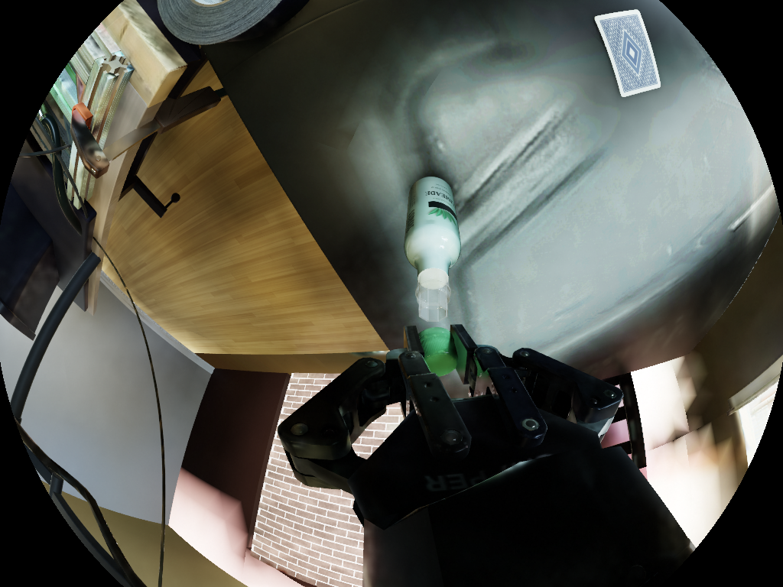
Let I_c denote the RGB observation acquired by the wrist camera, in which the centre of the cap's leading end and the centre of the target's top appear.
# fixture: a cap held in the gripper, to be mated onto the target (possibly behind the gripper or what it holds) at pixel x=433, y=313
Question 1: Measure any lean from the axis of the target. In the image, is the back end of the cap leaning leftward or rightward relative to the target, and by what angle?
Rightward, 10°
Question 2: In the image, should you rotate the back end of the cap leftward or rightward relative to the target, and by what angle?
Leftward, 10°
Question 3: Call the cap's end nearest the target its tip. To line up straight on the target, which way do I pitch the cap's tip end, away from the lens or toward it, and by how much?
Toward the lens, 10°
